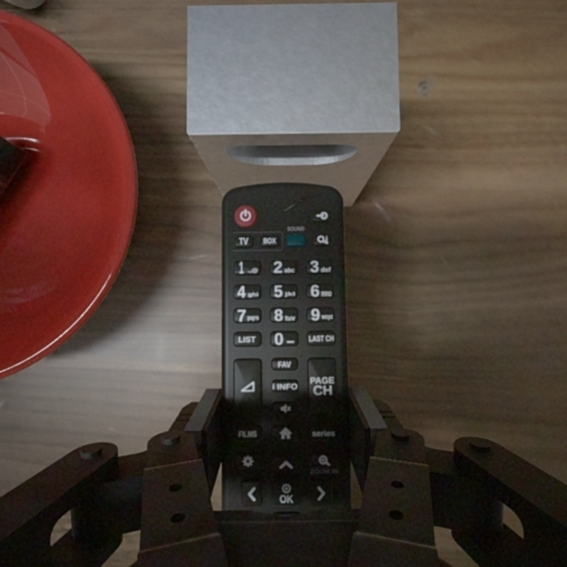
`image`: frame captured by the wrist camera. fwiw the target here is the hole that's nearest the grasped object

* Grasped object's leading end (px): [282, 185]
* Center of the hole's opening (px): [291, 155]
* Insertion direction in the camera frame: [-0.01, -1.00, 0.06]
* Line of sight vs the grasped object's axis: 74°
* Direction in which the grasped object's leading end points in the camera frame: [-0.01, -1.00, 0.05]
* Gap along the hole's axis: 9 mm
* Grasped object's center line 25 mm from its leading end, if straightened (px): [283, 251]
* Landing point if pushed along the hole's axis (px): [282, 161]
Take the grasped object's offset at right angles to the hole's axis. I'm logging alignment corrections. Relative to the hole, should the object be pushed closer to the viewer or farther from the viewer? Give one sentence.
It should be pushed closer to the viewer.
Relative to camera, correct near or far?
Near
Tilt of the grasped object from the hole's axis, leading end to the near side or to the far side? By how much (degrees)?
1° to the near side
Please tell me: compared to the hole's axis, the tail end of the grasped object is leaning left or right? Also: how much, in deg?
0°
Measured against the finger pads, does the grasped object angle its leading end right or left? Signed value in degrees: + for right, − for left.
0
